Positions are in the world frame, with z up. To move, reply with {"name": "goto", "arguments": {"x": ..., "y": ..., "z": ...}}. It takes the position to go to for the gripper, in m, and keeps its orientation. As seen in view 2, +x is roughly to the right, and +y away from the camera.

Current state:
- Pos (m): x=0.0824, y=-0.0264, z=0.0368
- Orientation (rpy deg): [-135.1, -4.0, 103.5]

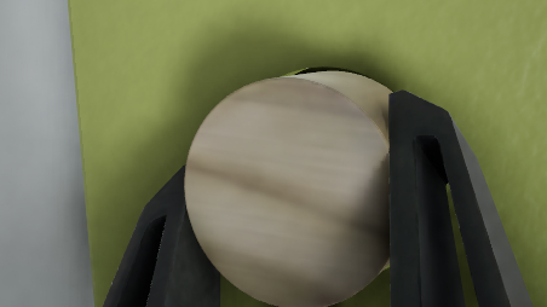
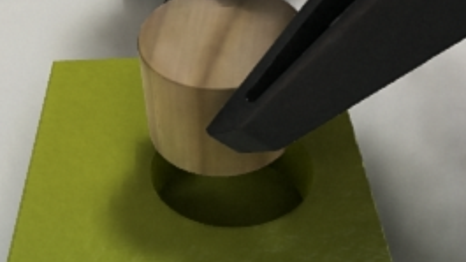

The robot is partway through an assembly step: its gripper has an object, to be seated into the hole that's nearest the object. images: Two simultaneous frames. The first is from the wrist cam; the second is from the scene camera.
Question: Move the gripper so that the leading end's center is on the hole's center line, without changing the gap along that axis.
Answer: {"name": "goto", "arguments": {"x": 0.0846, "y": -0.0302, "z": 0.0368}}

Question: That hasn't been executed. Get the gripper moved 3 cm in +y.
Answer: {"name": "goto", "arguments": {"x": 0.0824, "y": 0.0036, "z": 0.0368}}
